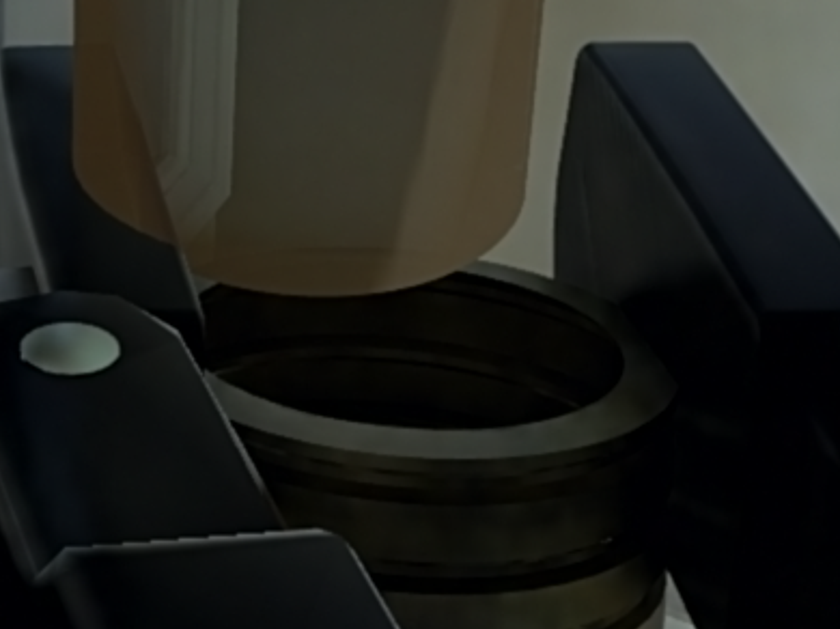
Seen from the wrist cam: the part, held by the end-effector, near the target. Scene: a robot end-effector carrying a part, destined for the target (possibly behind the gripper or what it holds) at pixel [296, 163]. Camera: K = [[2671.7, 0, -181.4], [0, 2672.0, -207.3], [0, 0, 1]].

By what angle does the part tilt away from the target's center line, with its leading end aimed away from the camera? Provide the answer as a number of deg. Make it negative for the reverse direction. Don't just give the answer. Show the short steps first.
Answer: Leading end at x=397, y=338
10 mm back along its center line: x=389, y=502
If it were straight, that would be at x=386, y=478
The difference has a component of 28.7 px toward the camera
At about 11.26 px/mm, that's 28.7 / 11.26 = 2.5 mm
Its tail end leans asin(2.5 / 10) = 14° that way, so its leading end points away from the camera
Final answer: 14

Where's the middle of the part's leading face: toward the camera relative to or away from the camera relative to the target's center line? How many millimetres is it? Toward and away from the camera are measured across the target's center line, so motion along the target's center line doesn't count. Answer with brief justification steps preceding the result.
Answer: Leading end at x=397, y=338, target at x=296, y=163
Gap along the axis ≈ 10.9 mm
Pushed straight on, it lands at x=409, y=177
Its miss has a component of 4.5 px toward the camera
Scale that way ≈ 9.9 px/mm
Offset = 4.5 / 9.9 = 0.5 mm
Final answer: toward, 0.5 mm

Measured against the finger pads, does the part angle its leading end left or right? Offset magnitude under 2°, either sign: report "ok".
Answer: ok
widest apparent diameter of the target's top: 456 px
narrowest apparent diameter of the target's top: 246 px
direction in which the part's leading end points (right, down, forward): [0.00, -0.98, -0.19]
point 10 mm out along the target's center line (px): x=288, y=309
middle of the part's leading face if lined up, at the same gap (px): x=287, y=322
